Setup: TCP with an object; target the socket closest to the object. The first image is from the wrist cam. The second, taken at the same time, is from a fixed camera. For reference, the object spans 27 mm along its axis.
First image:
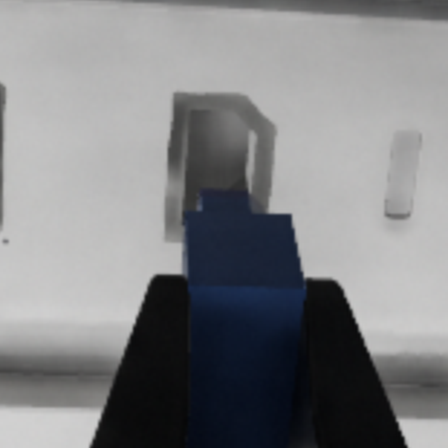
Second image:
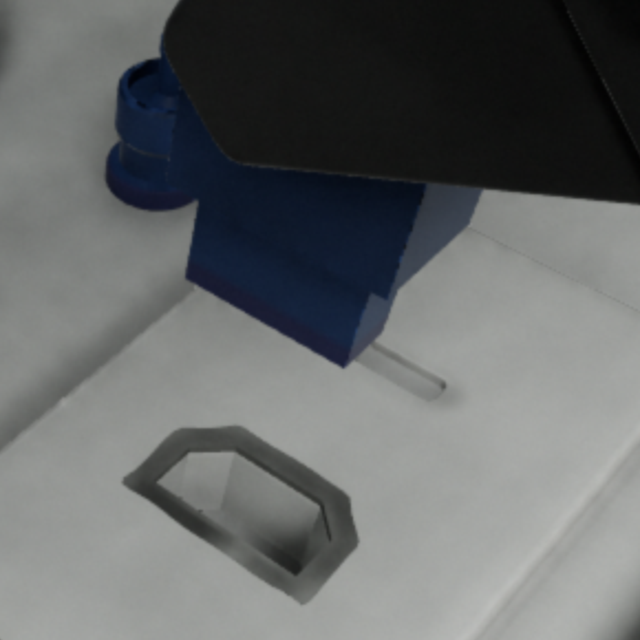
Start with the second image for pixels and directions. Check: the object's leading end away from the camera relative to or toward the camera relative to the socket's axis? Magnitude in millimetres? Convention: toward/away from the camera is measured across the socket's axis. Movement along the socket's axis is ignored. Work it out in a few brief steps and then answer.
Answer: The second image: leading end at (287, 298), socket at (251, 499)
The first image: leading end at (227, 251), socket at (219, 170)
Let g be the gap along the axis, d the offset away from the second image's camera, and s the offset to the right in the second image
s ≈ -1.6 mm
In the second image it looks 17.8 mm out along the axis: 0.64 g + 0.77 d + 0.01 s = 17.8
In the first image it looks 0.1 mm across the axis (right is positive): 0.96 d + 0.27 s = 0.1
Solving: g = 27.2 mm, d = 0.6 mm
Answer: away, 0.6 mm
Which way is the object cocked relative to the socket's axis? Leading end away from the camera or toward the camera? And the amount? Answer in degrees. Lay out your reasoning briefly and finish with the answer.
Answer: Leading end at (287, 298)
10 mm back along its center line: (312, 205)
If it were straight, that would be at (312, 206)
The difference has a component of 0.4 px away from the camera
At about 7.9 px/mm, that's 0.4 / 7.9 = 0.1 mm
Its tail end leans asin(0.1 / 10) = 1° that way, so its leading end points toward the camera
Answer: toward, 1°
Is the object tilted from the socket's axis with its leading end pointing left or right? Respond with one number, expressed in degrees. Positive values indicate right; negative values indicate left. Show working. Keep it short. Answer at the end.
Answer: Leading end at (287, 298)
10 mm back along its center line: (312, 205)
If it were straight, that would be at (312, 206)
The difference has a component of 0.6 px right
At about 12.56 px/mm, that's 0.6 / 12.56 = 0.0 mm
Its tail end leans asin(0.0 / 10) = 0° that way
Answer: 0
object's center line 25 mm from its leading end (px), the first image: (239, 368)
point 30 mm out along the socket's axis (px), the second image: (310, 283)
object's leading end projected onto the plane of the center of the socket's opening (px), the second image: (237, 492)
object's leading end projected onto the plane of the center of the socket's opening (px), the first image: (219, 159)
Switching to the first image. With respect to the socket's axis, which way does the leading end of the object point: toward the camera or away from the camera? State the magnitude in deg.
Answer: 0°
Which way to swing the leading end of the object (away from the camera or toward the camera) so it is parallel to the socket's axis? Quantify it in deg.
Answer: 0°
